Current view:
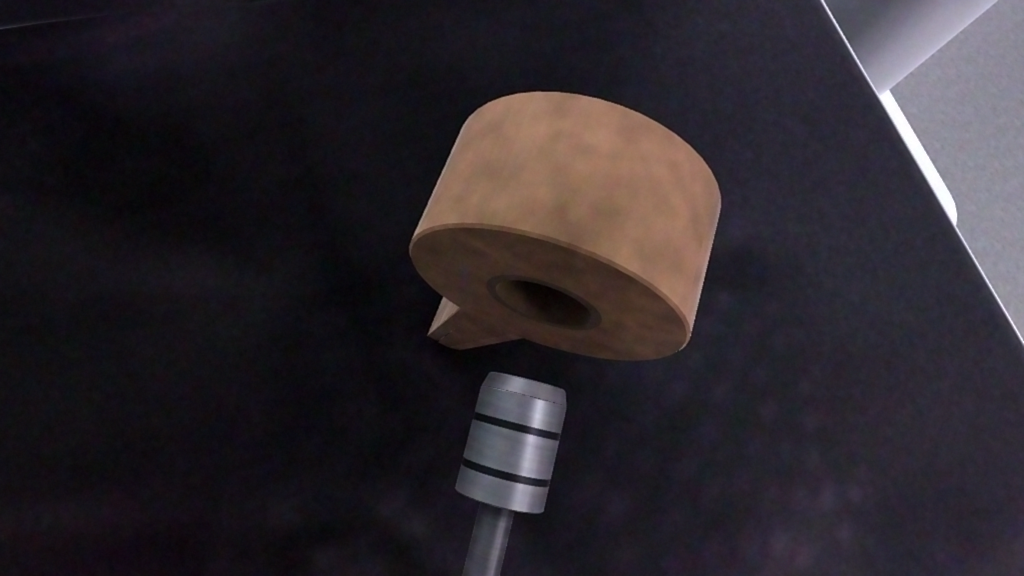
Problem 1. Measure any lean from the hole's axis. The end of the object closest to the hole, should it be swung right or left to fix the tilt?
It should be swung right.
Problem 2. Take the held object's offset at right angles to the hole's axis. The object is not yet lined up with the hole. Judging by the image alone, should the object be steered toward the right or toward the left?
Toward the left
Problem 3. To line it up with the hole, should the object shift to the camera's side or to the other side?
the camera's side
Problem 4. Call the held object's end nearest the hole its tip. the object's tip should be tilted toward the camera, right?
no
